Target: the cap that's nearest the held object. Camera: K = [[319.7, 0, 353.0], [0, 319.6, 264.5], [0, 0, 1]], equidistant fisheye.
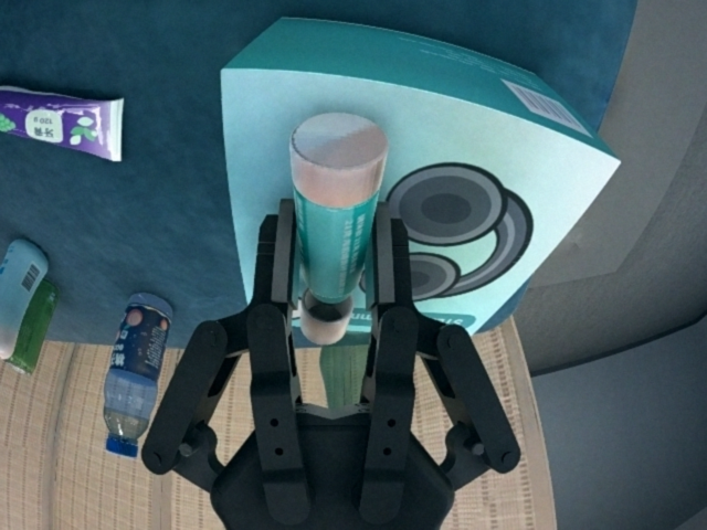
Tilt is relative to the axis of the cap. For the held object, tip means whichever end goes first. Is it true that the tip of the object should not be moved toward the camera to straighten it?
No

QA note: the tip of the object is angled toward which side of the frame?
Right

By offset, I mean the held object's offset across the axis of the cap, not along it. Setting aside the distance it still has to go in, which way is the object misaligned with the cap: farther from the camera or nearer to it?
Farther
